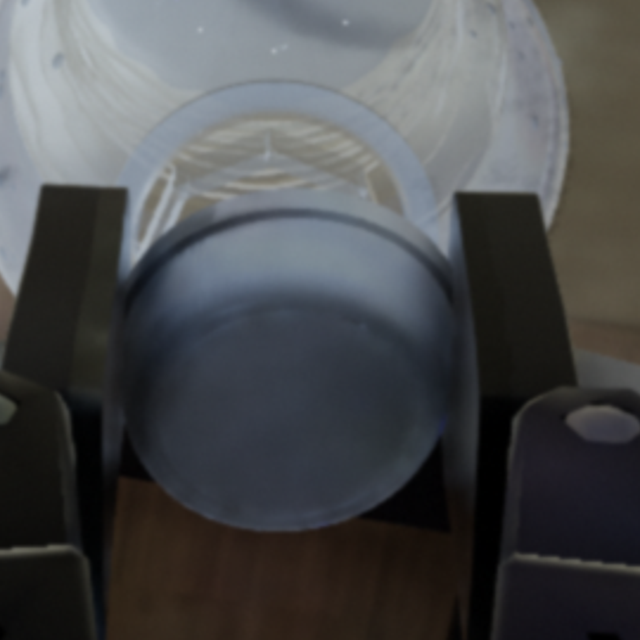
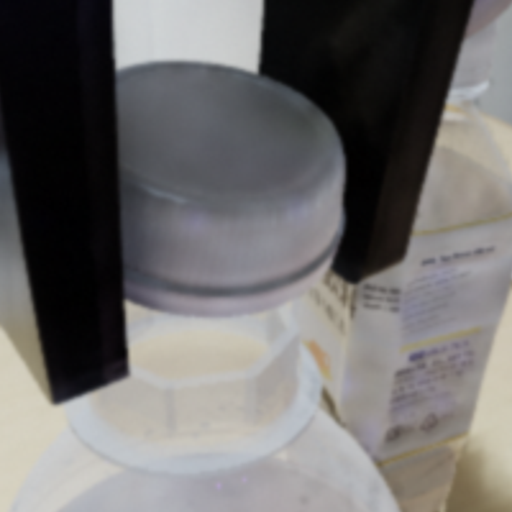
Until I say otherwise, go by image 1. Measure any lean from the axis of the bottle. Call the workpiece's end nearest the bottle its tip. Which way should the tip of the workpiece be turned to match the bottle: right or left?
Left

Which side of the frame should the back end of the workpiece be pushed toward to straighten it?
Right

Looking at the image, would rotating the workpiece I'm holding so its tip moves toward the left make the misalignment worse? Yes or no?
No

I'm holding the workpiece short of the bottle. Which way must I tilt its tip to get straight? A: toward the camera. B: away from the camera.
B

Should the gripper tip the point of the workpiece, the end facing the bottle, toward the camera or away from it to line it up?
Away from it

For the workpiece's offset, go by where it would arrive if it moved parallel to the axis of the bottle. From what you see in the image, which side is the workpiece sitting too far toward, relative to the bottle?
The right

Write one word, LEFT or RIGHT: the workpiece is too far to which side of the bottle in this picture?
RIGHT

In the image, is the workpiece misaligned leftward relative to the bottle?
No
